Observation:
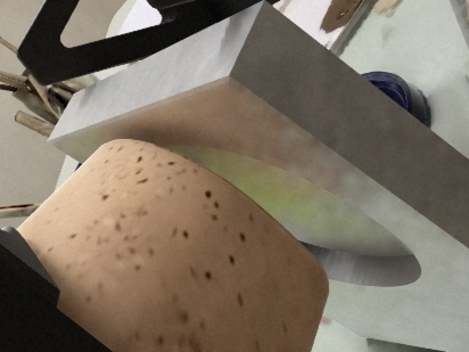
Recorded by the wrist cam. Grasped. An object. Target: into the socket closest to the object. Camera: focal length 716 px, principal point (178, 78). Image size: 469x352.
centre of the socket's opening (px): (271, 221)
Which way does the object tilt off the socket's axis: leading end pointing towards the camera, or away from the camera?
away
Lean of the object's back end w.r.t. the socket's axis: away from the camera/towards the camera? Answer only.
towards
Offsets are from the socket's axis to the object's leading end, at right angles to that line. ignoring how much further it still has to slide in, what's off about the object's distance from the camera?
it's too close
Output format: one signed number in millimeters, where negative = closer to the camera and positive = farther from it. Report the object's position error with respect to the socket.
-2
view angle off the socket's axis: 73°
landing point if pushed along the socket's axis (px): (219, 196)
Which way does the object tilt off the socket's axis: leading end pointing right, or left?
right
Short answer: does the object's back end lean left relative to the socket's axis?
yes
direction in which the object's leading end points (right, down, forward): [0.53, -0.74, 0.41]
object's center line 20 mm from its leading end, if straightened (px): (181, 281)
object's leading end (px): (209, 217)
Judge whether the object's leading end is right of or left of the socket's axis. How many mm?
17 mm left
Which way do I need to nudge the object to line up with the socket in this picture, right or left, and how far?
Right, 17 mm
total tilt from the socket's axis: 8°
